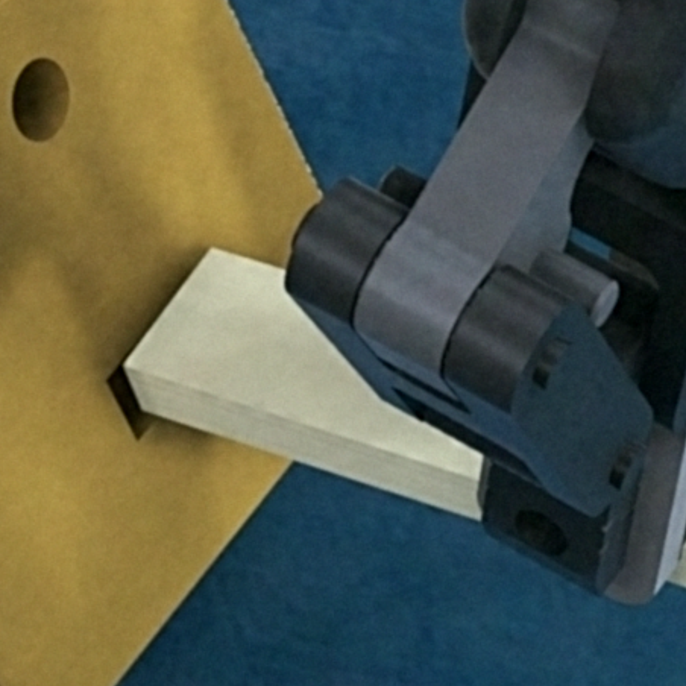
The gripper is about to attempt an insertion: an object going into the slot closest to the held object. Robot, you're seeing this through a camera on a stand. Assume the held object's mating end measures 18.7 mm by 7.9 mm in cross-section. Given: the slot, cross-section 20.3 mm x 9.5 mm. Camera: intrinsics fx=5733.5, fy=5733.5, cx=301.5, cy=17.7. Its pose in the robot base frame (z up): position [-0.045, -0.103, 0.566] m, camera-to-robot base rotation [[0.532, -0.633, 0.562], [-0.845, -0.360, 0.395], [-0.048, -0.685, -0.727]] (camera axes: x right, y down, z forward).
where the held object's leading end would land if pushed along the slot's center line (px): (157, 325)
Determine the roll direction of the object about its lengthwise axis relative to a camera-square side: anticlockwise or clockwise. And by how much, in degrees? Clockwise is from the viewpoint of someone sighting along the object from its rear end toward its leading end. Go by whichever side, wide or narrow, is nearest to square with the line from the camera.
33° clockwise
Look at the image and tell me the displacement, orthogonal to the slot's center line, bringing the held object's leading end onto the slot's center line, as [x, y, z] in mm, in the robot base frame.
[-0.1, -1.5, -3.6]
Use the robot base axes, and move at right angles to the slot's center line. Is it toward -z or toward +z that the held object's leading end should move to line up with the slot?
-z
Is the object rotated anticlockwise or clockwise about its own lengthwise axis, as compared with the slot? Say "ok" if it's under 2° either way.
anticlockwise
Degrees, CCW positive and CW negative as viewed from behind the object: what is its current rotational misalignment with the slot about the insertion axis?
5°
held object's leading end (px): (177, 328)
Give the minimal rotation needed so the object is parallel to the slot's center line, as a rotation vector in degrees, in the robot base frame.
[-11, 0, 1]
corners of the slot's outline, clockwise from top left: (202, 262), (233, 324), (137, 442), (105, 380)
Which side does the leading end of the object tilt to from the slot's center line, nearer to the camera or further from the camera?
nearer
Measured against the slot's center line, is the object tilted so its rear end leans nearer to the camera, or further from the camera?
further
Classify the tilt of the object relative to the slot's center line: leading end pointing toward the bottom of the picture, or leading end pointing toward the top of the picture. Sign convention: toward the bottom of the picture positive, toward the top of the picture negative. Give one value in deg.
-8
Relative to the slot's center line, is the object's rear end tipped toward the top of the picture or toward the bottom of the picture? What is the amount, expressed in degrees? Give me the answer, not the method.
8° down
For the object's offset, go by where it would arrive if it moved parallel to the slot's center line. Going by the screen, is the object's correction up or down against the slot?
The correction is down on the screen.
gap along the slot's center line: 3 mm
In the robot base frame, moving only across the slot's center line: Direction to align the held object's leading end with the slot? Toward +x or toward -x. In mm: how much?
0 mm
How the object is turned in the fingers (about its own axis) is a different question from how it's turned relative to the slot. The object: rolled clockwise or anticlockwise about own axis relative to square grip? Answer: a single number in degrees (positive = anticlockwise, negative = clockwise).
6
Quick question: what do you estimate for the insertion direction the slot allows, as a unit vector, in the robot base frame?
[0.00, 0.92, -0.39]
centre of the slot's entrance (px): (170, 352)
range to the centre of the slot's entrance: 65.7 cm
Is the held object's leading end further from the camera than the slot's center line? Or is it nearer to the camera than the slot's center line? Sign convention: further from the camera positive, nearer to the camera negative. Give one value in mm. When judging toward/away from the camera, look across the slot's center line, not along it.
-3
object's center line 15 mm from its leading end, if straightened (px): (277, 342)
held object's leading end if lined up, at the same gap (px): (190, 354)
